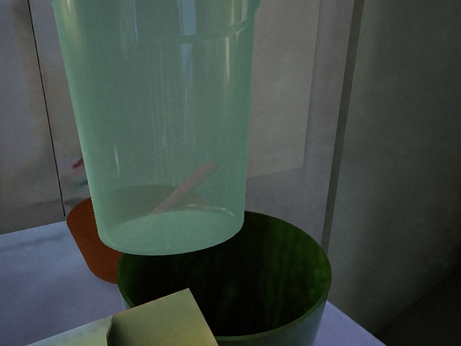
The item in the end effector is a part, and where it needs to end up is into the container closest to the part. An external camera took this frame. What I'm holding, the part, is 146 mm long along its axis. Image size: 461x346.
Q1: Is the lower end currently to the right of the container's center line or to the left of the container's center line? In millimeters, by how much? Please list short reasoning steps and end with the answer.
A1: Lower end at x=174, y=228, container at x=224, y=254
Gap along the axis ≈ 8.1 mm
Pushed straight in, it lands at x=175, y=246
Its miss has a component of 49.5 px to the left
Scale that way ≈ 2.6 px/mm
Offset = 49.5 / 2.6 = 19.0 mm
=> 19.0 mm left

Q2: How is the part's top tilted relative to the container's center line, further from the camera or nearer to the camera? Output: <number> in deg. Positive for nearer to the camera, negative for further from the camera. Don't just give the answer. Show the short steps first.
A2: If it were straight, the part would be seen about 61° from end-on
It's seen about 71° from end-on
Its top leans 71 - 61 = 10° further from the camera, so its lower end points nearer to the camera
=> -10

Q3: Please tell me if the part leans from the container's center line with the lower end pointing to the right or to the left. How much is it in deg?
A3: 2° right

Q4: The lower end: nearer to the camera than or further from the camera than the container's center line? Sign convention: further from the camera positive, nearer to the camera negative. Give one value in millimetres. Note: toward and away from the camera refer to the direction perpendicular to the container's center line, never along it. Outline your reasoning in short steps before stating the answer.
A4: Lower end at x=174, y=228, container at x=224, y=254
Gap along the axis ≈ 8.1 mm
Pushed straight in, it lands at x=175, y=246
Its miss has a component of 9.2 px further from the camera
Scale that way ≈ 1.45 px/mm
Offset = 9.2 / 1.45 = 6.3 mm
=> 6.3
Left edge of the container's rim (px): x=122, y=258
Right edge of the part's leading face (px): x=242, y=223
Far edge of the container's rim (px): x=218, y=210
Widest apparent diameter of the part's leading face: 143 px
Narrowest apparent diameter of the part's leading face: 46 px
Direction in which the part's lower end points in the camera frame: [0.03, 0.99, 0.15]
